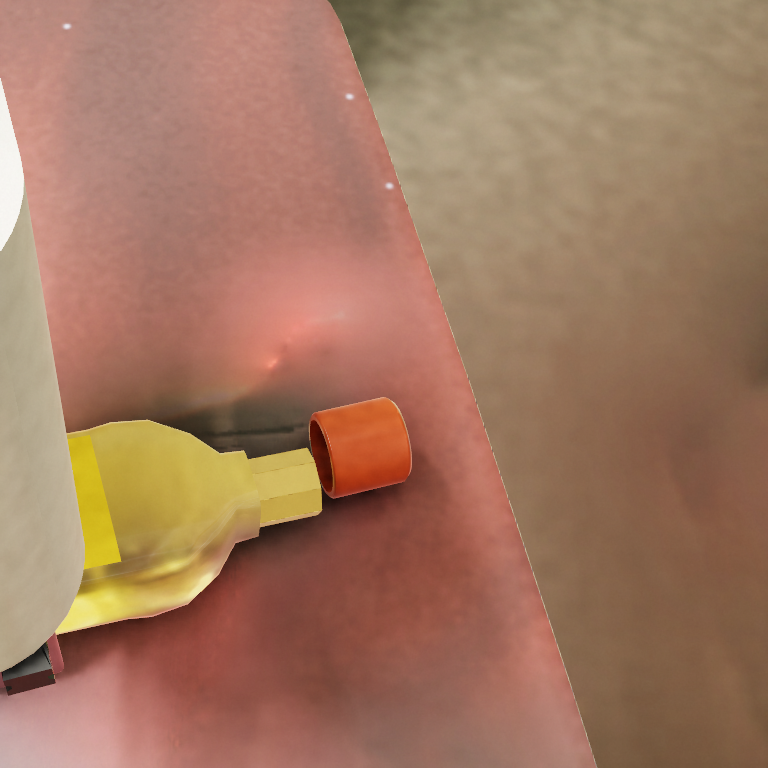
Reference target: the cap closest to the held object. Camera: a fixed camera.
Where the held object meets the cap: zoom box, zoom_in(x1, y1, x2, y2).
zoom_in(60, 240, 430, 610)
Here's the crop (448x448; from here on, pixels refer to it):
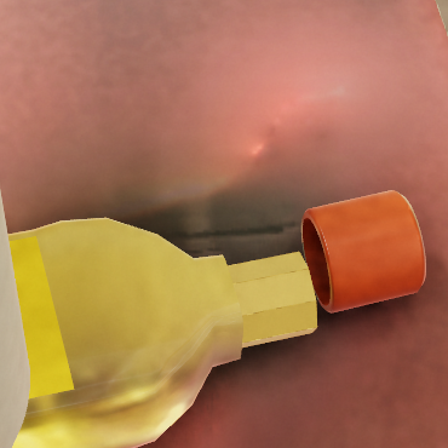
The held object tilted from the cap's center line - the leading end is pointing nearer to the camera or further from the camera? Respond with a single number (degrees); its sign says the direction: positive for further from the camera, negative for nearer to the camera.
0.6
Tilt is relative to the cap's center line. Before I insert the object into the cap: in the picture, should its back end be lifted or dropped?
Dropped
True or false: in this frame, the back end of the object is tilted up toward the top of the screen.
True
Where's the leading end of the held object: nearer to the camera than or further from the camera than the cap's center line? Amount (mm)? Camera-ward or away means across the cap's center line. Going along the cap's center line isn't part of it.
nearer, 3.4 mm
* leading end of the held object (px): [305, 292]
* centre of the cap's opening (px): [316, 262]
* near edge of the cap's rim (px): [326, 259]
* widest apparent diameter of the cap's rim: 90 px
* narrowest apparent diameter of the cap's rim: 20 px
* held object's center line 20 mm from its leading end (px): [202, 313]
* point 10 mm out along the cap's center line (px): [266, 273]
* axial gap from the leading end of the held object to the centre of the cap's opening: 4.1 mm
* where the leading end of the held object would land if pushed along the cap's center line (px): [326, 287]
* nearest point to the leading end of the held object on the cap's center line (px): [295, 266]
